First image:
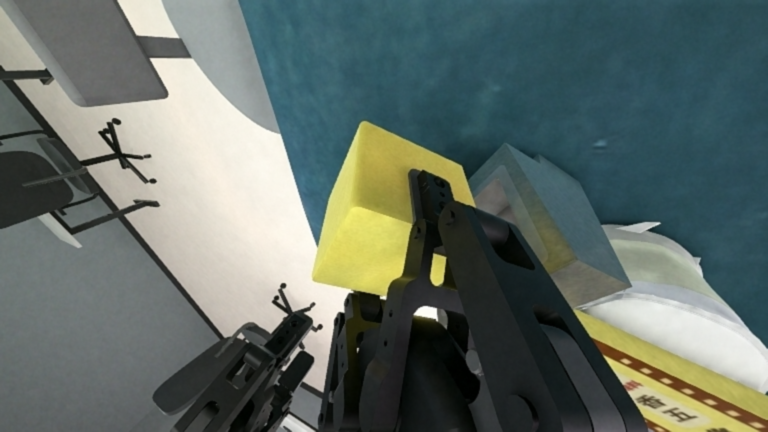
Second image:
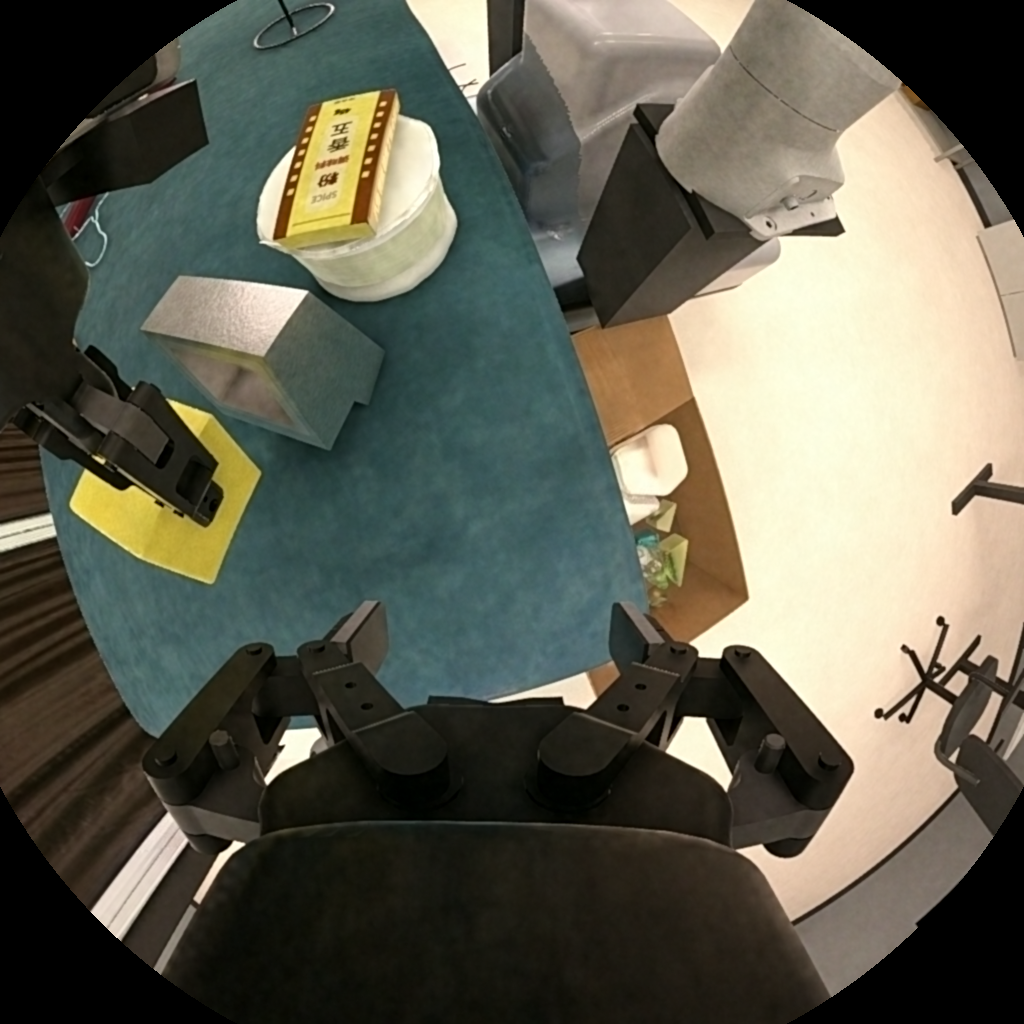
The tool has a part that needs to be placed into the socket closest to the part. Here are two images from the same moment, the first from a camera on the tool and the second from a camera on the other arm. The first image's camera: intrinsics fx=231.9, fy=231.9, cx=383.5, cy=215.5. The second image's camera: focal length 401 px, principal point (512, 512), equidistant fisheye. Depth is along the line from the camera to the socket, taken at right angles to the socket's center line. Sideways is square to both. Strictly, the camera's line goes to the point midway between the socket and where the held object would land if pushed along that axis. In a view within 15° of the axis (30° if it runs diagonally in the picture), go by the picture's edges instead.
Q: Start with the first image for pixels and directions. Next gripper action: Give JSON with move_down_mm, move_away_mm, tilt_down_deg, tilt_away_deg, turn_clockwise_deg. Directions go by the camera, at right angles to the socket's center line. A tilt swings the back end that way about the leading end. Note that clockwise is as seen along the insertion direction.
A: {"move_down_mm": -6.5, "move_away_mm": 8.8, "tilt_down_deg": -3, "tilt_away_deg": 4, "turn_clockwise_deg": -1}
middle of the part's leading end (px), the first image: (438, 234)
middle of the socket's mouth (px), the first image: (472, 239)
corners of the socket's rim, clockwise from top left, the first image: (438, 231), (497, 176), (533, 253), (447, 303)
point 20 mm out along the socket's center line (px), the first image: (451, 229)
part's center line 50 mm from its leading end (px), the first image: (372, 210)
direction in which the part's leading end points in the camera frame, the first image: [0.89, 0.31, 0.34]
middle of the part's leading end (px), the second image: (197, 429)
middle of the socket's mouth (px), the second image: (233, 388)
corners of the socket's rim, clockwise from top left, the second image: (166, 346), (253, 368), (300, 429), (221, 403)
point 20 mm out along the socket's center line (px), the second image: (218, 418)
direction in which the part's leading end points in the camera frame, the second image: [0.29, -0.89, 0.35]
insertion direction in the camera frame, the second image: [0.30, -0.92, 0.26]
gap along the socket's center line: 32.9 mm
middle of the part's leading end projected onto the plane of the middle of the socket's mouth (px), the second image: (225, 379)
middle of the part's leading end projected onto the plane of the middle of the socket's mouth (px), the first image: (476, 250)
